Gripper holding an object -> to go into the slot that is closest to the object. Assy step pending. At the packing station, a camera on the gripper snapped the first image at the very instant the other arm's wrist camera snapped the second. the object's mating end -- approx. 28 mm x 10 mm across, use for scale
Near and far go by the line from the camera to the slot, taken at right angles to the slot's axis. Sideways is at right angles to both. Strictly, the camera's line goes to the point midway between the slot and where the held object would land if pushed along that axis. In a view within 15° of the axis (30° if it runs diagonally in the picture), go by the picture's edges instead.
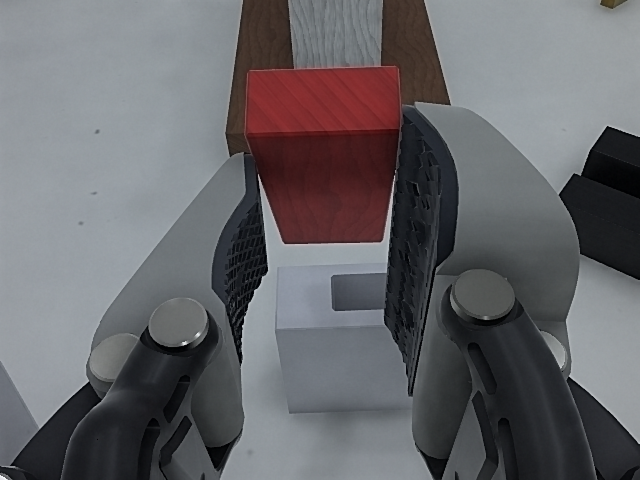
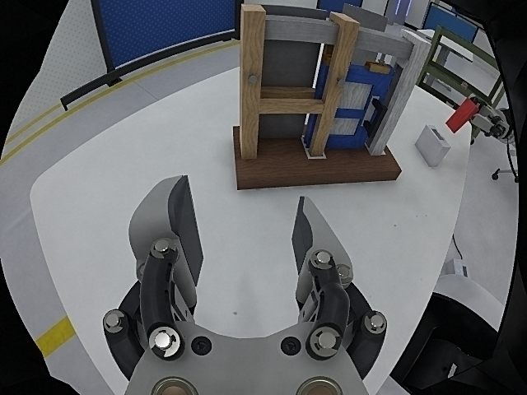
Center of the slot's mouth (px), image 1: (382, 290)
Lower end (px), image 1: (332, 235)
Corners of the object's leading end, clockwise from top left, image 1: (283, 227), (382, 225), (383, 243), (282, 245)
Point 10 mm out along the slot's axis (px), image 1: (383, 270)
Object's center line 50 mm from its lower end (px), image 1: (326, 148)
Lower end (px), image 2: (449, 128)
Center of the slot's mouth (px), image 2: (437, 134)
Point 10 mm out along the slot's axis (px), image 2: (440, 130)
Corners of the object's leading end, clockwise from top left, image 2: (445, 122), (446, 123), (454, 134), (453, 133)
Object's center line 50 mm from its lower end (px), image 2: (467, 110)
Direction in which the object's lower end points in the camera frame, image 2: [-0.41, 0.57, 0.71]
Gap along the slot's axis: 28.9 mm
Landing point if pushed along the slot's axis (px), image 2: (442, 139)
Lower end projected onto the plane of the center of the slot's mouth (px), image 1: (335, 297)
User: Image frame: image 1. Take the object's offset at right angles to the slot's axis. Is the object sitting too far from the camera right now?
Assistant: No
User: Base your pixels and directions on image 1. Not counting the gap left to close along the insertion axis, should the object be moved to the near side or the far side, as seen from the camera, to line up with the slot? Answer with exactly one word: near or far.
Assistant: far
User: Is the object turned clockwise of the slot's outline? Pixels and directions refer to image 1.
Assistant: Yes.
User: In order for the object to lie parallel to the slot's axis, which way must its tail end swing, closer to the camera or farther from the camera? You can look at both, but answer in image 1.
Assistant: Farther
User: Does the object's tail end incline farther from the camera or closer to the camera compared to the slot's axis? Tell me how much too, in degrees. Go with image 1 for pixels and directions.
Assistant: Closer, 21°
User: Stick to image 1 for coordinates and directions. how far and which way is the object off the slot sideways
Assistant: 14.8 mm left
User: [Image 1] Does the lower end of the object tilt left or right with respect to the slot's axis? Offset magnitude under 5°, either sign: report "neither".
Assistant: neither
